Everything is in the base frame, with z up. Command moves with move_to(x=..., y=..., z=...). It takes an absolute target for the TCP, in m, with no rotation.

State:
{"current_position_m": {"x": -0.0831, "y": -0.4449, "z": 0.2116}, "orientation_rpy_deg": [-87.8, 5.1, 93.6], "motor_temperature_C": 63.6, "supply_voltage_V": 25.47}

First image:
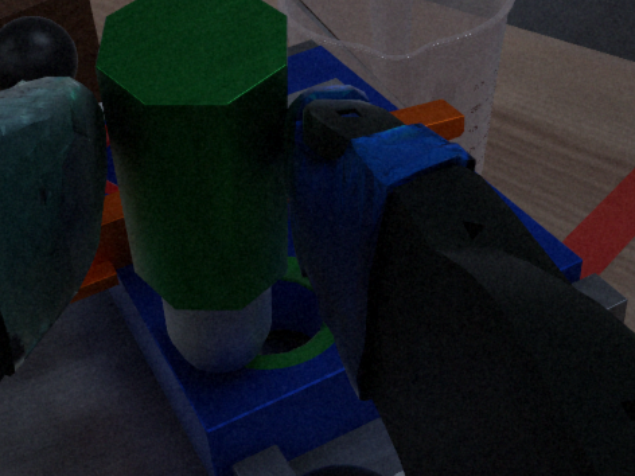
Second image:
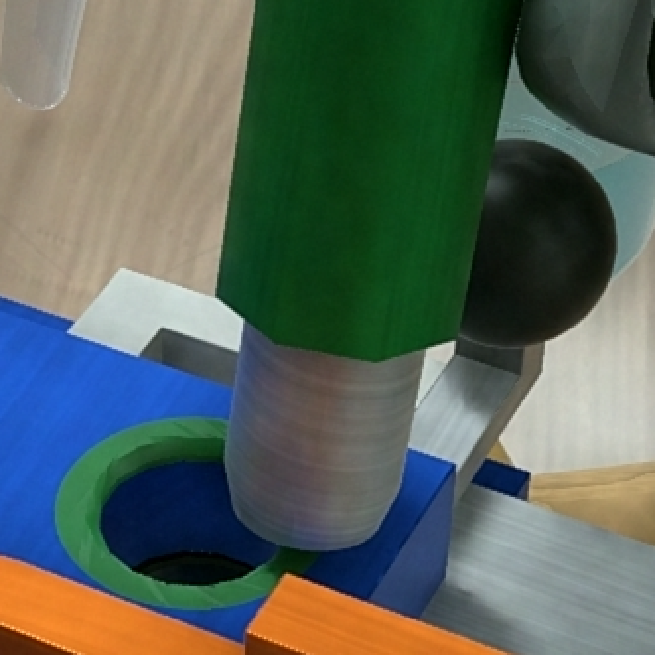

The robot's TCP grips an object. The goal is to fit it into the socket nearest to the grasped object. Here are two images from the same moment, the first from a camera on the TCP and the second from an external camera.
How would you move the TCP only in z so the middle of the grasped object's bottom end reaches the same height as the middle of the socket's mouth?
move_to(x=-0.0831, y=-0.4449, z=0.2096)

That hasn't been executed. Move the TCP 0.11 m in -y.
move_to(x=-0.0831, y=-0.5549, z=0.2116)
